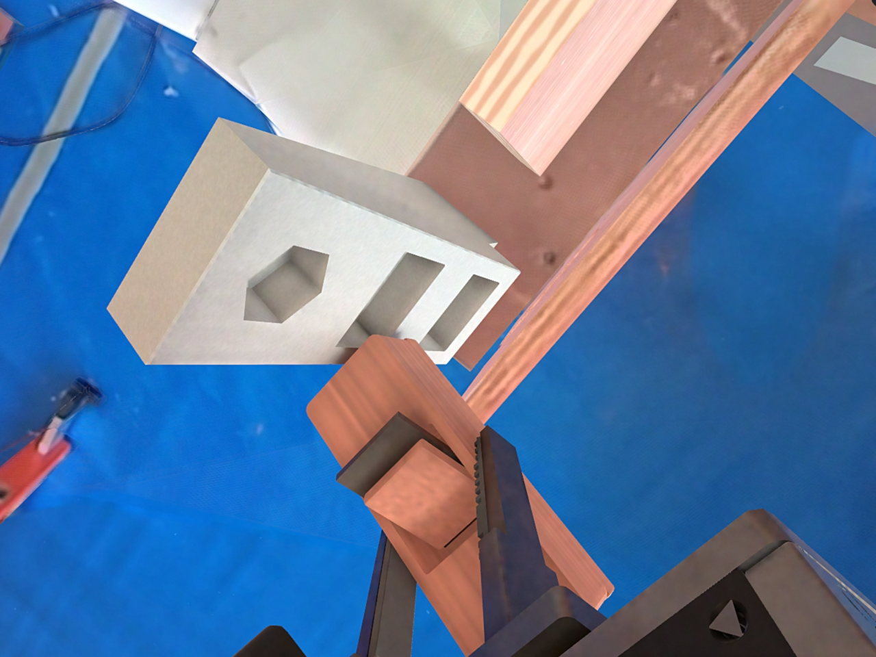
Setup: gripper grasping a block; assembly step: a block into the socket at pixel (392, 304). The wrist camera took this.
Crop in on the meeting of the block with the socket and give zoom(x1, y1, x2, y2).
zoom(190, 157, 690, 657)
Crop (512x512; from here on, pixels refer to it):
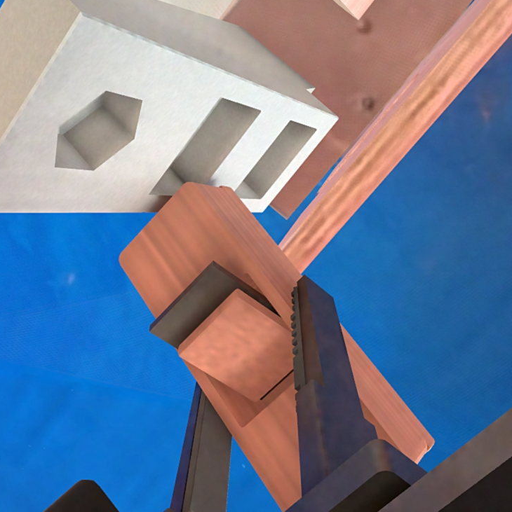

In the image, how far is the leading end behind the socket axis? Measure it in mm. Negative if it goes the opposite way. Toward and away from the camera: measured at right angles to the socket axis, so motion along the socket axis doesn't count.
15.4

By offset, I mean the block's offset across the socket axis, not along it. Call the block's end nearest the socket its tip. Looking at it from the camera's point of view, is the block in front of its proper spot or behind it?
behind

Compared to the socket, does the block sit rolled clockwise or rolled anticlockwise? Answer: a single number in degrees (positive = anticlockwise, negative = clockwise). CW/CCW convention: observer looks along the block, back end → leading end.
-3

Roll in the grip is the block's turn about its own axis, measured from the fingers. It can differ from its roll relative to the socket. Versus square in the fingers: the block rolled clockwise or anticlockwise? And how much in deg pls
Clockwise, 1°

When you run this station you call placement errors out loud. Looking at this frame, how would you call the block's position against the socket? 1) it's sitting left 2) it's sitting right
1

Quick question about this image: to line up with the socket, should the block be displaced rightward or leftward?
It should be displaced rightward.

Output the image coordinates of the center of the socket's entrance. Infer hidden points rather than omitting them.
(207, 151)

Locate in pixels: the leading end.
(175, 221)

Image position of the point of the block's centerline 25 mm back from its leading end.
(214, 274)

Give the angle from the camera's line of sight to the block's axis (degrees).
65°

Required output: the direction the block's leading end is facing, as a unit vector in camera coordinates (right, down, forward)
[-0.59, -0.70, 0.40]

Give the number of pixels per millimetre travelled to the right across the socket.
2.9

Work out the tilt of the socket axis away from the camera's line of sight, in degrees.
63°

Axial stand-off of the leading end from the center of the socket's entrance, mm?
4.1 mm

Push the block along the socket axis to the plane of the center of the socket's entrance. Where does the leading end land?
(168, 213)

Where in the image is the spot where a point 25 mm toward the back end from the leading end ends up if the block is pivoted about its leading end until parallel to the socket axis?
(219, 270)
